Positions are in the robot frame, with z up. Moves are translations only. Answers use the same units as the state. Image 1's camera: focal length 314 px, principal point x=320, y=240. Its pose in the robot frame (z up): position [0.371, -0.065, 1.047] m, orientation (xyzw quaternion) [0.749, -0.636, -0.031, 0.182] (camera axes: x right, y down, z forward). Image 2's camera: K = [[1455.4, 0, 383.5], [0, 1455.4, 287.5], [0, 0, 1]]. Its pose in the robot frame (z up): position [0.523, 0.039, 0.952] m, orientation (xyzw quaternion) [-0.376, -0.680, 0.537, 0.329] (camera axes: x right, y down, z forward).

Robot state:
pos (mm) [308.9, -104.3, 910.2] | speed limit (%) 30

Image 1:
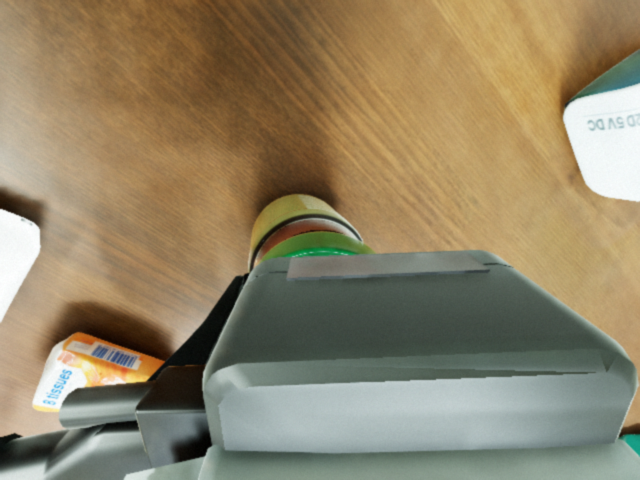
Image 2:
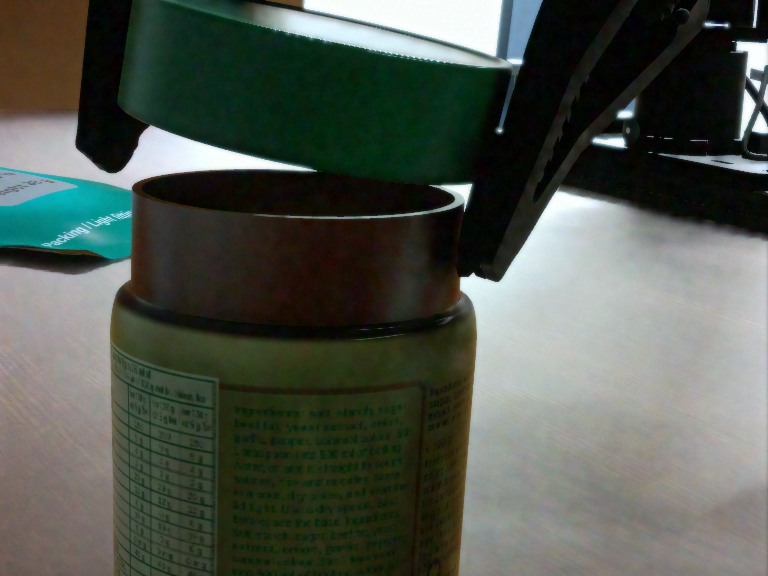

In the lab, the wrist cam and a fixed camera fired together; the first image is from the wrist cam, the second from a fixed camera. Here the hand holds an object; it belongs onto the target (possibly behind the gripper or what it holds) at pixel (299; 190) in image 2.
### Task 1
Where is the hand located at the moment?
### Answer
[308.9, -104.3, 910.2]
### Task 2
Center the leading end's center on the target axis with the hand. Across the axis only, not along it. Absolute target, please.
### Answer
[310.1, -104.1, 910.2]
